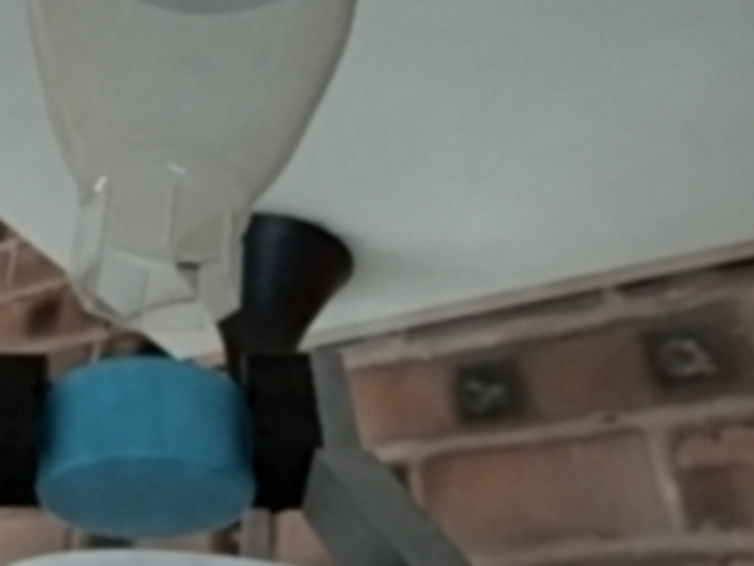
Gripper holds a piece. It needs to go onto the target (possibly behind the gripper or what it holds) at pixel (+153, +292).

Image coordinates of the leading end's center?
(145, 404)

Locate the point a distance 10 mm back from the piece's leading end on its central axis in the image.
(145, 468)

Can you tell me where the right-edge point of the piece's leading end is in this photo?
(247, 408)

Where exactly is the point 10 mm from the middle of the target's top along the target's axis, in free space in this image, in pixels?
(146, 354)

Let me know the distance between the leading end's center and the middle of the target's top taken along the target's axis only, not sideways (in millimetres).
10.4

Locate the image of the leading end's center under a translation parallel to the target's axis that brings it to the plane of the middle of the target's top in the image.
(152, 342)

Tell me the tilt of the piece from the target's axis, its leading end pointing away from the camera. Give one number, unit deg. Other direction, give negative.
3

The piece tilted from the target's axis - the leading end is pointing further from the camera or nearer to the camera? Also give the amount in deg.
3° further

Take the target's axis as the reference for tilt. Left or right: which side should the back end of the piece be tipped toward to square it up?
Left

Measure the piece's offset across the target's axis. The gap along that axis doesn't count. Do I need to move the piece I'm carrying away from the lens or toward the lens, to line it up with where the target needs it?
I need to move it toward the lens.

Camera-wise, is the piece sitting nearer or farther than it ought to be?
farther

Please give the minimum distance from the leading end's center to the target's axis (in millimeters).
15.6
